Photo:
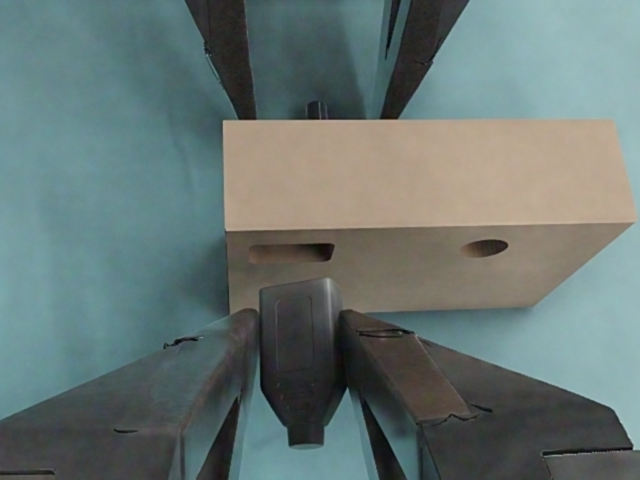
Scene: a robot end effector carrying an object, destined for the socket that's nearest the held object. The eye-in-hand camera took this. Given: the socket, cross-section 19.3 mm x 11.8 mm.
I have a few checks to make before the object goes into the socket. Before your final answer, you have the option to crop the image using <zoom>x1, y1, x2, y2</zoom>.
<zoom>90, 120, 450, 480</zoom>
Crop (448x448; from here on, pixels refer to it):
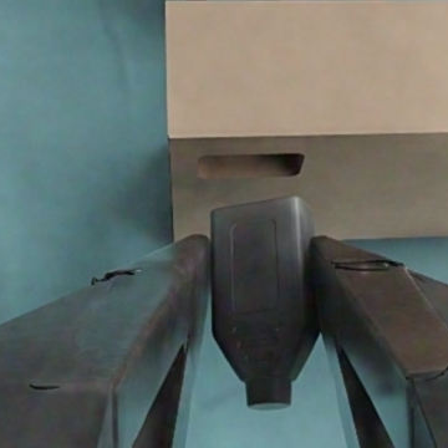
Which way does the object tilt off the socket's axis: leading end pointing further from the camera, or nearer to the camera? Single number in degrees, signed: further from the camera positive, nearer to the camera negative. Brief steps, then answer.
If it were straight, the object would be seen about 72° from end-on
It's seen about 69° from end-on
Its tail end leans 72 - 69 = 3° nearer to the camera, so its leading end points further from the camera
So: 3
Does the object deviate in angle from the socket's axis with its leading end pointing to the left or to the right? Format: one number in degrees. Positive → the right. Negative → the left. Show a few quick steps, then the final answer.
Leading end at (262, 208)
30 mm back along its center line: (268, 375)
If it were straight, that would be at (271, 377)
The difference has a component of 3.5 px to the left
At about 5.94 px/mm, that's 3.5 / 5.94 = 0.6 mm
Its tail end leans asin(0.6 / 30) = 1° that way, so its leading end points to the right
So: 1
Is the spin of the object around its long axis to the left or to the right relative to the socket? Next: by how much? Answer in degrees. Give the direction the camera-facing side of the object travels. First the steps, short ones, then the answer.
Across its leading end, its midline runs from (217, 216) to (307, 201)
Matched to the socket, that would run from (214, 209) to (309, 208)
So it's rolled about 25° to the left
So: 25° left
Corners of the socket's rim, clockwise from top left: (198, 155), (305, 153), (298, 176), (197, 178)
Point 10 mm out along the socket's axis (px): (253, 218)
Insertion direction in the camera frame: [-0.06, -0.92, 0.38]
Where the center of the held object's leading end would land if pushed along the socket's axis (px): (259, 166)
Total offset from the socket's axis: 1.8 mm
